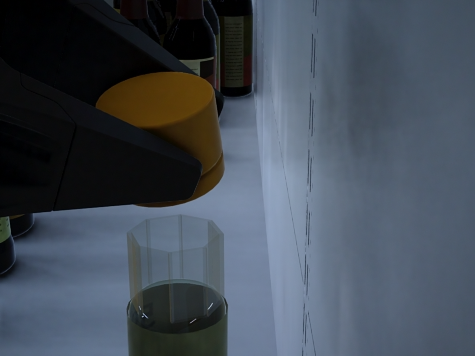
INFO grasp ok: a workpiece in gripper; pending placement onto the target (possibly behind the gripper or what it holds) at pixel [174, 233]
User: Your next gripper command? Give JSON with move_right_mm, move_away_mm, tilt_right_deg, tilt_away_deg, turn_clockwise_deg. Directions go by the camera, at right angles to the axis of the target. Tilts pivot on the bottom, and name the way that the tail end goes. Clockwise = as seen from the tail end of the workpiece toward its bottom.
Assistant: {"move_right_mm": 1.5, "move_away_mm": -2.6, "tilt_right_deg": 7, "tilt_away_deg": 12, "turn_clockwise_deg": 0}
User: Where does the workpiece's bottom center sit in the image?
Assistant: (167, 175)
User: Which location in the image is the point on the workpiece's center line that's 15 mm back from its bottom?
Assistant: (159, 130)
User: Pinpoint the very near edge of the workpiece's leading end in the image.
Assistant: (169, 208)
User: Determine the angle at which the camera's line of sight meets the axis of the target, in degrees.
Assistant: 65.9
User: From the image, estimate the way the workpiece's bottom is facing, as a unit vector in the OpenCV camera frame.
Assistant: [0.10, 0.84, 0.54]
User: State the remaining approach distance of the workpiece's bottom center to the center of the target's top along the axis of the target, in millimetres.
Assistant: 17 mm
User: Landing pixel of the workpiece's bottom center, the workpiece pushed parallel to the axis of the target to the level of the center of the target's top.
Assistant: (169, 229)
